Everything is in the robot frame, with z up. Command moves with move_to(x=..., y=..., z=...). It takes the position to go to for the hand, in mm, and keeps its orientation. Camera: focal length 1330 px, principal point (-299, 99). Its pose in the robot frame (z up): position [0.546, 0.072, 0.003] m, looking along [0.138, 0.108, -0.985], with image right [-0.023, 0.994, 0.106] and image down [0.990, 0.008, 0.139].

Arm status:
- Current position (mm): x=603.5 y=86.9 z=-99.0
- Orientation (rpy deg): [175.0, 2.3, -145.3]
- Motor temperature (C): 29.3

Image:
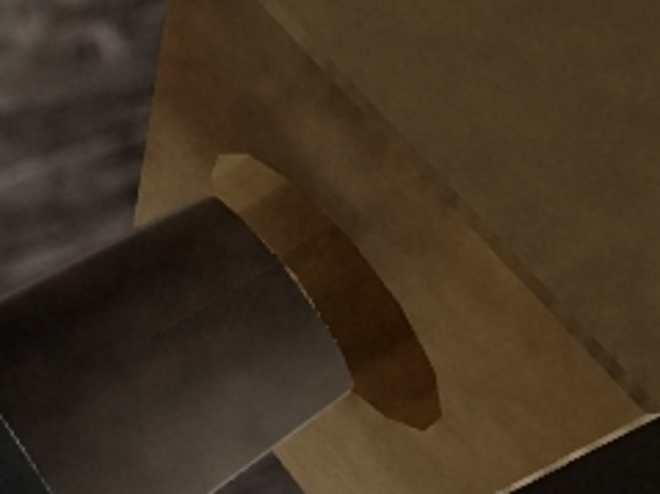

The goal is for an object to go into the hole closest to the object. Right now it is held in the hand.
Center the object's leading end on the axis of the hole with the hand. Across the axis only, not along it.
move_to(x=607.7, y=89.6, z=-104.7)

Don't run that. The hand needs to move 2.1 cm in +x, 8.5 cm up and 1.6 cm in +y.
move_to(x=624.5, y=102.9, z=-14.0)
